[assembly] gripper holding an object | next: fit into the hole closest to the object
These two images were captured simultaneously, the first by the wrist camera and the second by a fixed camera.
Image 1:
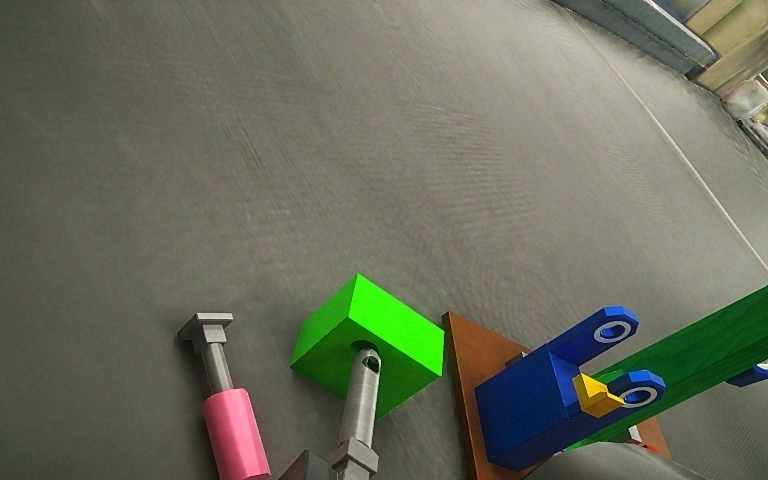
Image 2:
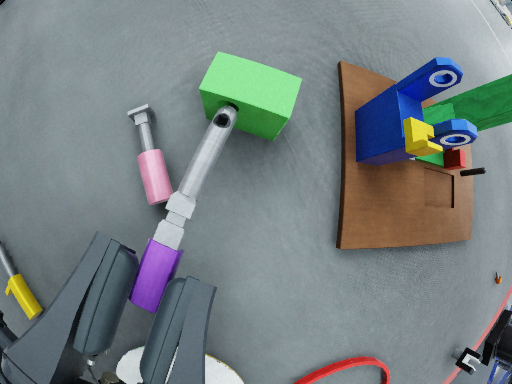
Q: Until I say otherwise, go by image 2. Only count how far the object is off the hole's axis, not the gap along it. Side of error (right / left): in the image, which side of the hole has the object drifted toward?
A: Right

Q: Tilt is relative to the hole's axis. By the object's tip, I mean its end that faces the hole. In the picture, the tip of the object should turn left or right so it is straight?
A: left

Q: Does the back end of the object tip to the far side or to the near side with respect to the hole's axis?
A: Near side

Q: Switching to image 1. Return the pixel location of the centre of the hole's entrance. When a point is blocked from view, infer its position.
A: (363, 350)

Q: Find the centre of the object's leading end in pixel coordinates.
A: (367, 355)

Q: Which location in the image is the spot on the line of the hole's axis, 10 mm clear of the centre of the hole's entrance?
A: (359, 371)

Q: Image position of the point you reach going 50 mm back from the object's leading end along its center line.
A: (352, 462)

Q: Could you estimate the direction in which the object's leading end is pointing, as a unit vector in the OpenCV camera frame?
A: [0.07, -0.48, 0.88]

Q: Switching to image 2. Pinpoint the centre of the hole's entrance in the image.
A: (228, 106)

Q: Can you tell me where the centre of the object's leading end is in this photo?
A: (230, 109)

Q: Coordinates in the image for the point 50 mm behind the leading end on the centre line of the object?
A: (183, 206)

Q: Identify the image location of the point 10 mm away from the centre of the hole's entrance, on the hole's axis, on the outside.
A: (220, 124)

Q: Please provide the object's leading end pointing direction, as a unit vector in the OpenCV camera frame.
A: [0.35, -0.90, 0.24]

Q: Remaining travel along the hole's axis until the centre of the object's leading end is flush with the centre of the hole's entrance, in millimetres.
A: 1.8 mm

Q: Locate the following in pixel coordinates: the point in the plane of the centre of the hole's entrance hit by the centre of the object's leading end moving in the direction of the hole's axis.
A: (231, 106)

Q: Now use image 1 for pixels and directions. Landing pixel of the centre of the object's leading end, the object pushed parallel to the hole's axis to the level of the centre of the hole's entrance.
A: (368, 351)
